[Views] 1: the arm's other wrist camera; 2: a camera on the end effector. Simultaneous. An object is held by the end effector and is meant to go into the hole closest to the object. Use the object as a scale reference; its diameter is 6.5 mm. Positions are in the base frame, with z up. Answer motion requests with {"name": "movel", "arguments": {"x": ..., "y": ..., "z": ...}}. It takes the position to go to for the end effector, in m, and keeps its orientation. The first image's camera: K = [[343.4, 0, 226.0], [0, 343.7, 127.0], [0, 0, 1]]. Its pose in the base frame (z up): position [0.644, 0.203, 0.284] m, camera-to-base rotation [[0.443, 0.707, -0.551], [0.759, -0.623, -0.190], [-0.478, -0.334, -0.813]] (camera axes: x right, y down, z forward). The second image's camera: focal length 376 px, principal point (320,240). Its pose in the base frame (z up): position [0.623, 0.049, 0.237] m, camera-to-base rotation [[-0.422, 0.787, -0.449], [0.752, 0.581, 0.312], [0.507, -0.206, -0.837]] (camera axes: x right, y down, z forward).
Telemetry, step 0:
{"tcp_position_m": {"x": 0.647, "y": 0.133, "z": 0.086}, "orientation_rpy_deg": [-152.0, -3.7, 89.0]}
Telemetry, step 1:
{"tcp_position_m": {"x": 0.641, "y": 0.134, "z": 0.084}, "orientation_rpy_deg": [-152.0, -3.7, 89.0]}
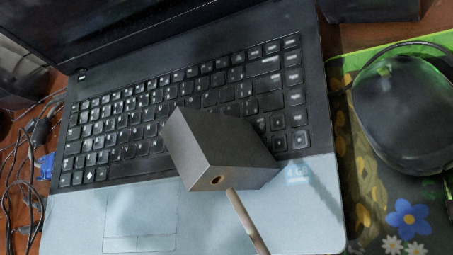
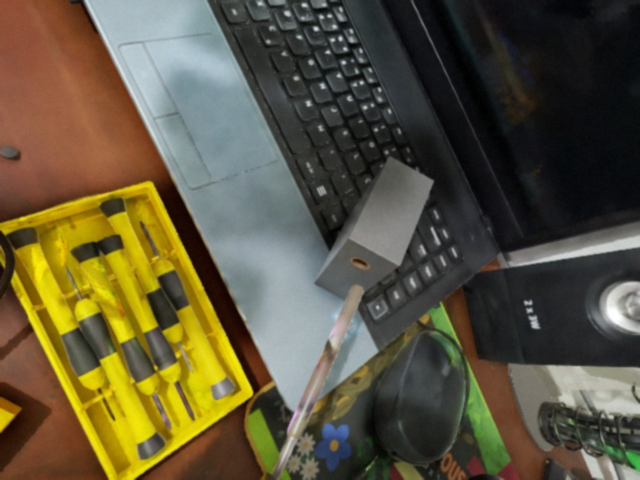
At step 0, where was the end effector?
{"x": 0.647, "y": 0.133, "z": 0.086}
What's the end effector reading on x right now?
0.641
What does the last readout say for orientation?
[-152.0, -3.7, 89.0]
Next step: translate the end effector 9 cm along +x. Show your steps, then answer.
Now at {"x": 0.641, "y": 0.134, "z": 0.084}
Move by {"x": 0.090, "y": 0.000, "z": 0.000}
x: 0.641 + 0.090 = 0.731
y: 0.134 + 0.000 = 0.134
z: 0.084 + 0.000 = 0.084
Final answer: {"name": "movel", "arguments": {"x": 0.731, "y": 0.134, "z": 0.084}}
